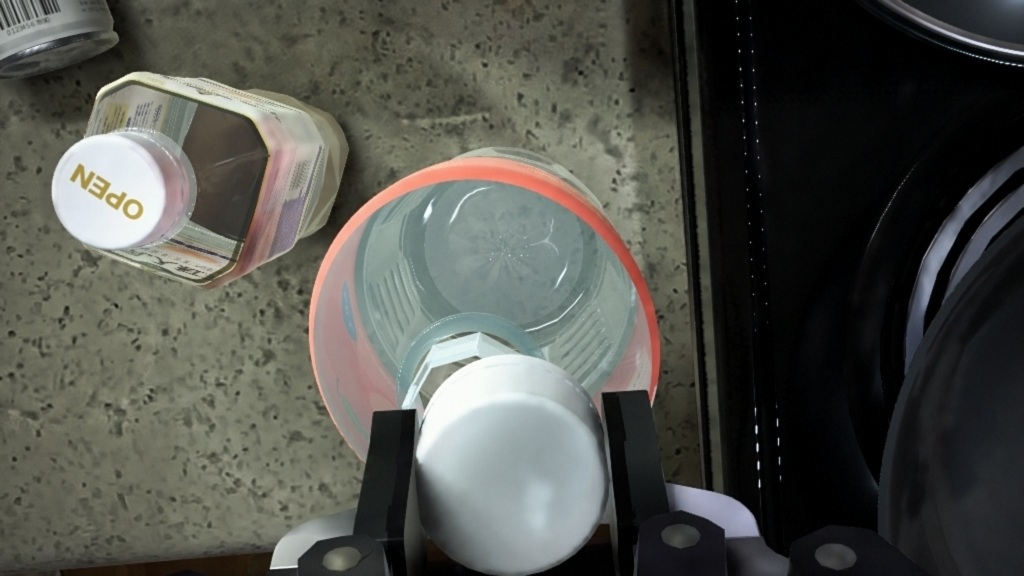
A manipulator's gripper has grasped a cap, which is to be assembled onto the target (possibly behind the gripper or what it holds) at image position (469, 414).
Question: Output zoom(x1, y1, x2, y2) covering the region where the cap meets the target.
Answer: zoom(390, 206, 760, 576)
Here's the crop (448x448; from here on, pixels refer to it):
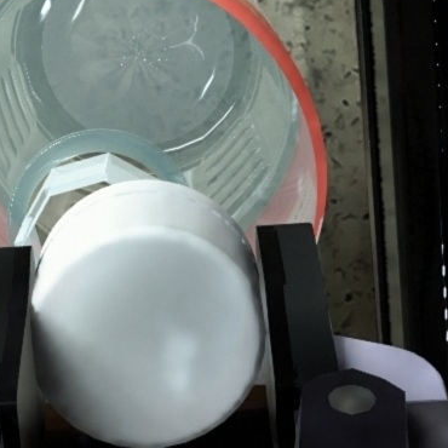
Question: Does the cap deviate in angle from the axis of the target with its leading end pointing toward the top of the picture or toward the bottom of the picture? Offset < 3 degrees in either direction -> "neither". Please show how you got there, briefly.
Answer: Leading end at [147, 286]
20 mm back along its center line: [143, 340]
If it were straight, that would be at [146, 328]
The difference has a component of 11.8 px toward the bottom of the picture
At about 7.69 px/mm, that's 11.8 / 7.69 = 1.5 mm
Its tail end leans asin(1.5 / 20) = 4° that way, so its leading end points toward the top of the picture
Answer: Up
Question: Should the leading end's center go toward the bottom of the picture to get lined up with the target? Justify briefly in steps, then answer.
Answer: Leading end at [147, 286], target at [96, 252]
Gap along the axis ≈ 25.9 mm
Pushed straight on, it lands at [148, 242]
Its miss has a component of 9.7 px toward the top of the picture
Scale that way ≈ 6.22 px/mm
Offset = 9.7 / 6.22 = 1.6 mm
Answer: Yes
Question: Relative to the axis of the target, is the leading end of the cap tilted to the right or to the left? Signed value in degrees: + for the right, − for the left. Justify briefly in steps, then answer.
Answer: Leading end at [147, 286]
20 mm back along its center line: [143, 340]
If it were straight, that would be at [146, 328]
The difference has a component of 2.8 px to the left
At about 7.94 px/mm, that's 2.8 / 7.94 = 0.4 mm
Its tail end leans asin(0.4 / 20) = 1° that way, so its leading end points to the right
Answer: 1
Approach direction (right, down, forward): [0.01, -0.14, 0.99]
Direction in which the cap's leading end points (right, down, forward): [0.03, -0.21, 0.98]
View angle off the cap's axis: 20 degrees
